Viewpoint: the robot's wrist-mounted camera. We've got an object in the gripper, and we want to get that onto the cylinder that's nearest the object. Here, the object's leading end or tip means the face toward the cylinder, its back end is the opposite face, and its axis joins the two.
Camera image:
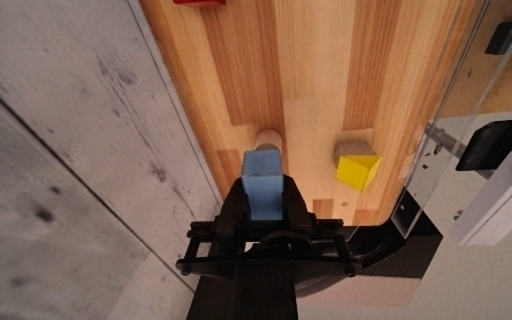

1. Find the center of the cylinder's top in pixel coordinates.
(267, 155)

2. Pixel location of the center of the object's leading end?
(264, 177)

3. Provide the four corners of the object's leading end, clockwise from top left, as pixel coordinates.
(244, 150), (280, 148), (281, 198), (252, 199)

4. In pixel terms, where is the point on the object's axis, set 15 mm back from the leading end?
(264, 190)

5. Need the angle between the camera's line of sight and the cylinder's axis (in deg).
35

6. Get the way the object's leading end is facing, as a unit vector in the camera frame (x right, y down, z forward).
[0.04, -0.62, 0.78]

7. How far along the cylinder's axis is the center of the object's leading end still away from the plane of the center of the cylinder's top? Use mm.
35 mm

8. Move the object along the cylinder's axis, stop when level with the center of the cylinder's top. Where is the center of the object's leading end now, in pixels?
(267, 154)

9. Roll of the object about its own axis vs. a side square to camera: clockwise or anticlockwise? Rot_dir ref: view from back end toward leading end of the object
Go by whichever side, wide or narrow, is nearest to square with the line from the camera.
Anticlockwise

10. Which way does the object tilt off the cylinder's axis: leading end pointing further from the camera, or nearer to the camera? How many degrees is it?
2 degrees nearer

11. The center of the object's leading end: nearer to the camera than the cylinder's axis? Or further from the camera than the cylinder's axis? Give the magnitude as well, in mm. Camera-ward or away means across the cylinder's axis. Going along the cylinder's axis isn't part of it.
0 mm

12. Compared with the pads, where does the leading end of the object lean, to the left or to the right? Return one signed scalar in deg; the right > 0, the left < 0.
0

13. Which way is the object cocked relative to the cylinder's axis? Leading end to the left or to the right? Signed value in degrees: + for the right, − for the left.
-5
